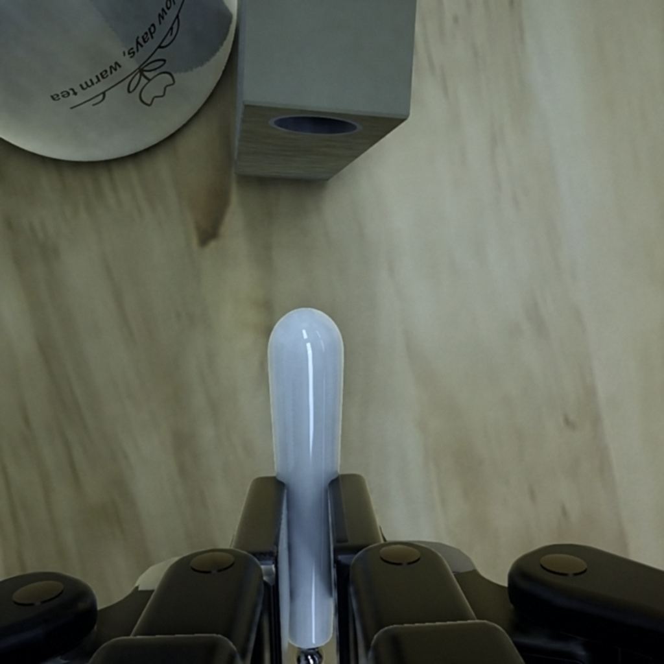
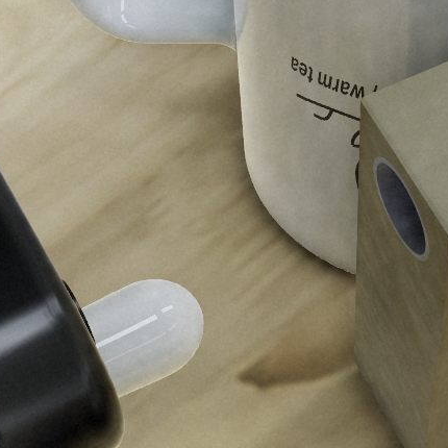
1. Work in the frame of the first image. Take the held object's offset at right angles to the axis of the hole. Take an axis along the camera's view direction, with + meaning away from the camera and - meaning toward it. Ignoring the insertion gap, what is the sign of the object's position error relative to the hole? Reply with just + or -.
+

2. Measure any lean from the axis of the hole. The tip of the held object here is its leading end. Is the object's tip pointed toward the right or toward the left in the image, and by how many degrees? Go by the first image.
Toward the left, 3°

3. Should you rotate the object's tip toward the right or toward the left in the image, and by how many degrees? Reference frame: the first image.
Toward the right, 3°

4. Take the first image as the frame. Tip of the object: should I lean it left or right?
Right.

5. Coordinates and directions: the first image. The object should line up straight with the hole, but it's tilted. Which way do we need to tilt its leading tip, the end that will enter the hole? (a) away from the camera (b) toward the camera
b
